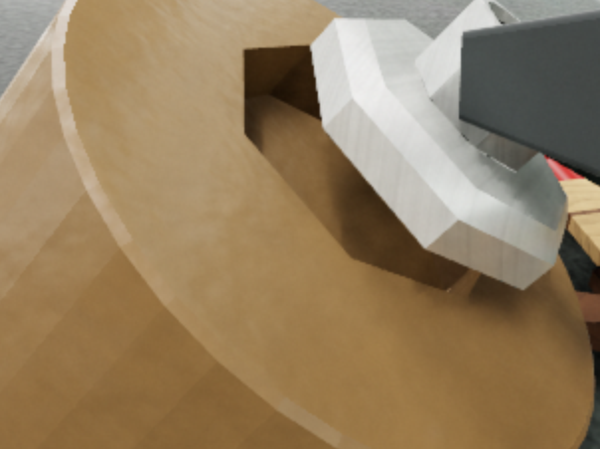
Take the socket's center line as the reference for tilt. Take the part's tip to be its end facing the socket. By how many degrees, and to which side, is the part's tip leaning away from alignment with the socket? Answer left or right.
2 degrees, left

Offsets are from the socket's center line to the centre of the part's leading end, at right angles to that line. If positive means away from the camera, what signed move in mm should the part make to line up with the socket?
+2 mm

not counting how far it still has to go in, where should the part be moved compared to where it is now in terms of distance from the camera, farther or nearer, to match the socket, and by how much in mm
farther, 2 mm

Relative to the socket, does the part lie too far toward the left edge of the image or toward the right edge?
It lies too far toward the right edge.
